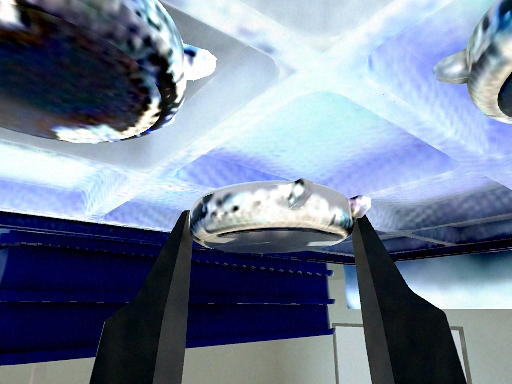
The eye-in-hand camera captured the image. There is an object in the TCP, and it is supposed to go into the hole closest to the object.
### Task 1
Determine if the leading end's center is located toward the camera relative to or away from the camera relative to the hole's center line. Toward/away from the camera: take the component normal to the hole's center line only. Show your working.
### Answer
Leading end at x=270, y=200, hole at x=311, y=172
Gap along the axis ≈ 6.5 mm
Pushed straight in, it lands at x=269, y=179
Its miss has a component of 5.0 px away from the camera
Scale that way ≈ 1.2 px/mm
Offset = 5.0 / 1.2 = 4.2 mm
Answer: away
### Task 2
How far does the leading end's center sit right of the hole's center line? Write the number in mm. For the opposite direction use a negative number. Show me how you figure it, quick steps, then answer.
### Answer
Leading end at x=270, y=200, hole at x=311, y=172
Gap along the axis ≈ 6.5 mm
Pushed straight in, it lands at x=269, y=179
Its miss has a component of 42.3 px left
Scale that way ≈ 3.5 px/mm
Offset = 42.3 / 3.5 = 12.1 mm
Answer: -12.1
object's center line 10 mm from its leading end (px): x=271, y=234
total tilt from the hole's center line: 1°
